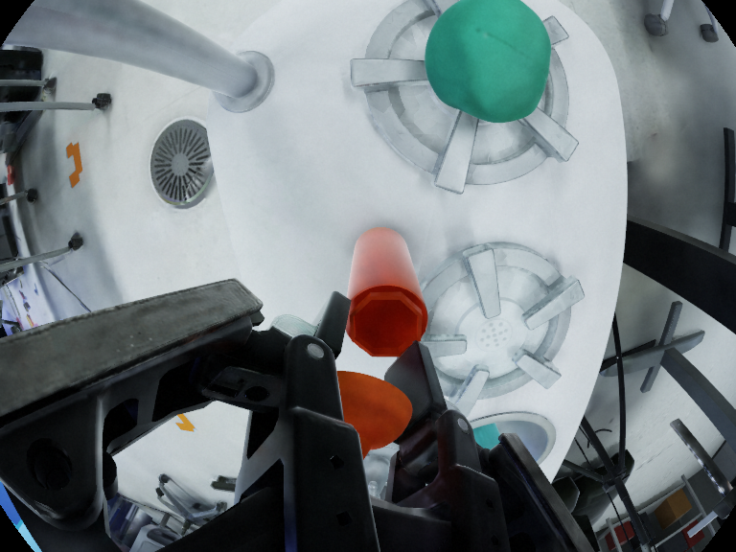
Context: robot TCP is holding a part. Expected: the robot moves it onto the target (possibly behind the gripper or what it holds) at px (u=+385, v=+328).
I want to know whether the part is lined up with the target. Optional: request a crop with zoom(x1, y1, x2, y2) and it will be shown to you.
zoom(230, 260, 470, 500)
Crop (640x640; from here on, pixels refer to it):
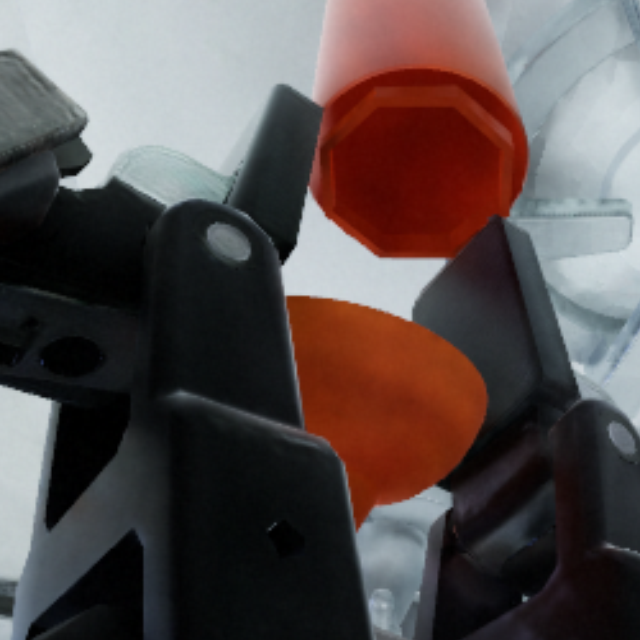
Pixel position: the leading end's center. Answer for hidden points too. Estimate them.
(336, 384)
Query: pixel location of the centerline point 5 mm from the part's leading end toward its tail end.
(326, 420)
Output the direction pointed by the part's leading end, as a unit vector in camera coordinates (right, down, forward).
[0.18, -0.53, 0.83]
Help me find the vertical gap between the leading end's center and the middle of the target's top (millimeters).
32.9 mm
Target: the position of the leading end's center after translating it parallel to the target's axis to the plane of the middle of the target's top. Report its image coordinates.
(359, 228)
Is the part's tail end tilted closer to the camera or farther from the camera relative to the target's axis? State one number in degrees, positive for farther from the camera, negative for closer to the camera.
12
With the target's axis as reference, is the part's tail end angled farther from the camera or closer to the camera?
Farther
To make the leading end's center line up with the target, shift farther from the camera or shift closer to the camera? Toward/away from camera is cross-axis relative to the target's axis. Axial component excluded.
Closer
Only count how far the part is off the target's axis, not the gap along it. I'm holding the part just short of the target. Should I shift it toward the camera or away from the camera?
I should shift it toward the camera.
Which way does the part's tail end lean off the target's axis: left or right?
Left
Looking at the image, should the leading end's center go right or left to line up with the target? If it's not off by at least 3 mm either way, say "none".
Right
